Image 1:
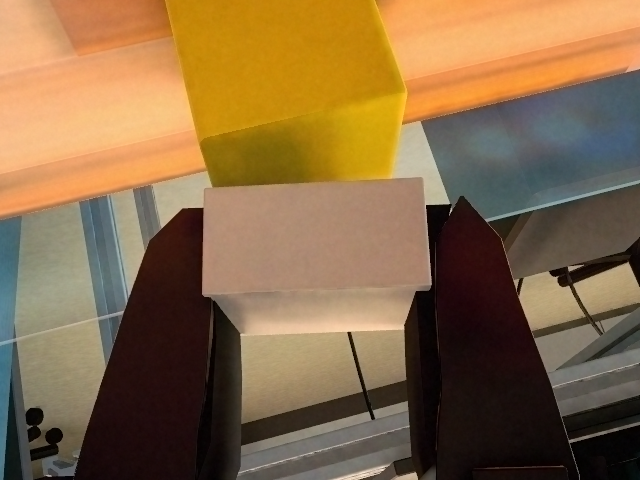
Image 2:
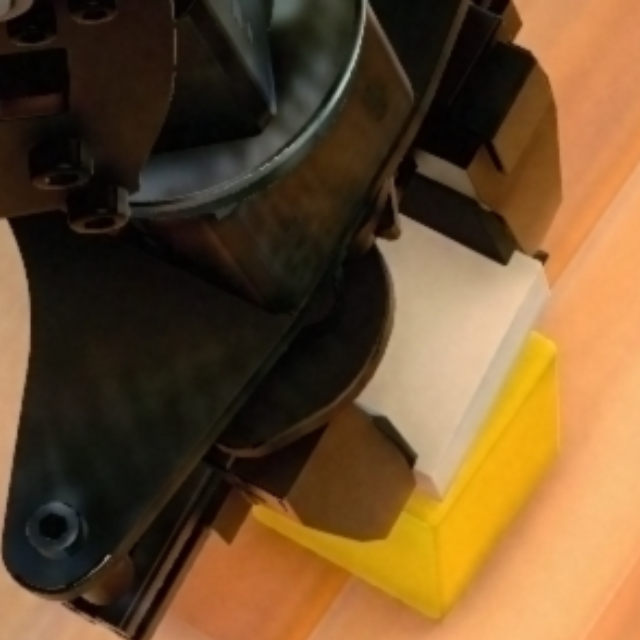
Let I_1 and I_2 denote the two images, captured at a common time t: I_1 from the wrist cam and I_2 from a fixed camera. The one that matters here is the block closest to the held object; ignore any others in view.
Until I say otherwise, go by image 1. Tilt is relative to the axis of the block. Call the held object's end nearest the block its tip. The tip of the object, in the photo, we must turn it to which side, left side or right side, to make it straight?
left
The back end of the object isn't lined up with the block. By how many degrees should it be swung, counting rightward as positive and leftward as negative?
+14°
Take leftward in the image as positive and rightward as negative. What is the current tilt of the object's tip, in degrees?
-14°
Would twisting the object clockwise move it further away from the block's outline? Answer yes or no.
No
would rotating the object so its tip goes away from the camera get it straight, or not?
yes
